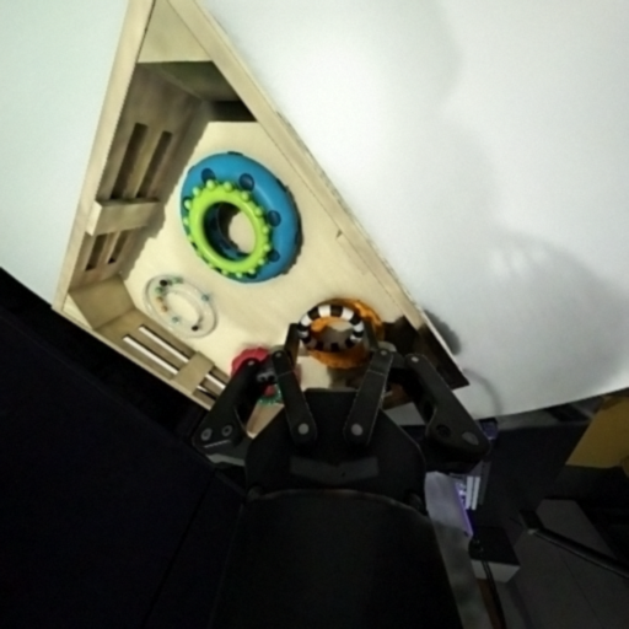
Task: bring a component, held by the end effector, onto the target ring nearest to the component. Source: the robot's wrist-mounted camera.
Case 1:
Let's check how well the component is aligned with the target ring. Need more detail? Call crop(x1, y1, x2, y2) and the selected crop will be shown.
crop(210, 210, 420, 420)
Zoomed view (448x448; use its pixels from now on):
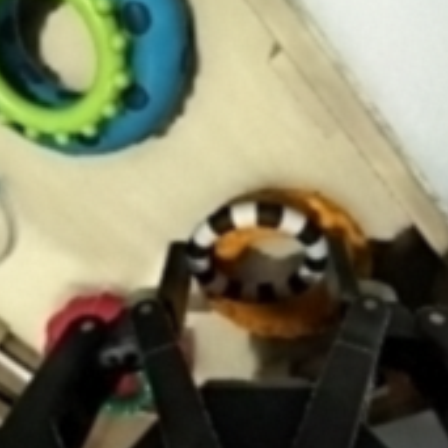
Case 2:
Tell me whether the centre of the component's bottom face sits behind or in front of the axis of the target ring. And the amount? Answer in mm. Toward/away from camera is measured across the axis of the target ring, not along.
24.6 mm in front
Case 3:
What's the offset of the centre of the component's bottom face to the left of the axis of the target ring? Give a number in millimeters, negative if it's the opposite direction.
+11.7
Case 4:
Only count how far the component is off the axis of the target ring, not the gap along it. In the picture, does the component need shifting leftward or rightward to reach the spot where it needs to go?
It needs shifting rightward.
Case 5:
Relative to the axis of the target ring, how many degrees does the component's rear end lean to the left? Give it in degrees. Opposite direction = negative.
-7
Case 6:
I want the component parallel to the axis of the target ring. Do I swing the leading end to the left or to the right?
Right
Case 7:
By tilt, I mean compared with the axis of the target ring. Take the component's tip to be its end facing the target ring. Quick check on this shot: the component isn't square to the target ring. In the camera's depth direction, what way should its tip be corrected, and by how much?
Away from the camera, 11°
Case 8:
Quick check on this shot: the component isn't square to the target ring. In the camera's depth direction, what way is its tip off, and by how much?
Toward the camera, 11°
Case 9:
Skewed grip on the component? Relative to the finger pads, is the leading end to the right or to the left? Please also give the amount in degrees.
Can't tell exactly from this view: probably between 21 degrees left and 7 degrees right. I'd look again from closer, or from another side.
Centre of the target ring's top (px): (278, 282)
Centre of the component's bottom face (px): (256, 249)
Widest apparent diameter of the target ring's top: 161 px
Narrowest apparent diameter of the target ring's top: 124 px
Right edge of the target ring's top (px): (360, 293)
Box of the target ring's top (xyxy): [200, 215, 361, 339]
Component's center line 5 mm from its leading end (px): (256, 257)
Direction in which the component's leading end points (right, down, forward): [0.04, -0.70, 0.72]
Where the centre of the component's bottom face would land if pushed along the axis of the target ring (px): (257, 238)
